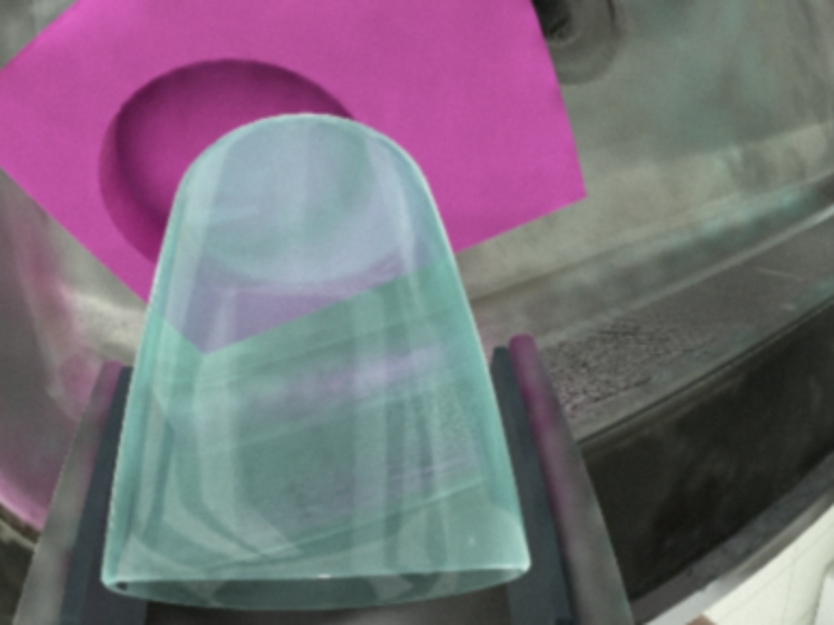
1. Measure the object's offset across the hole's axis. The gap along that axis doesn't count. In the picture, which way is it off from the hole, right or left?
right

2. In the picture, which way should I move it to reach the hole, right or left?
left

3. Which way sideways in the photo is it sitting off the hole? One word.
right

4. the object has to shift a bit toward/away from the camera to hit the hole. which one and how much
toward, 0.8 mm

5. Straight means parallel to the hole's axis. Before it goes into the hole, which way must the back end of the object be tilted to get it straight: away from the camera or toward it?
The back end must be tilted 7° toward the camera.

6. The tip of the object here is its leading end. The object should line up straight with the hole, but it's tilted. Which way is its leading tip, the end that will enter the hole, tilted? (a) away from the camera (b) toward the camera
b
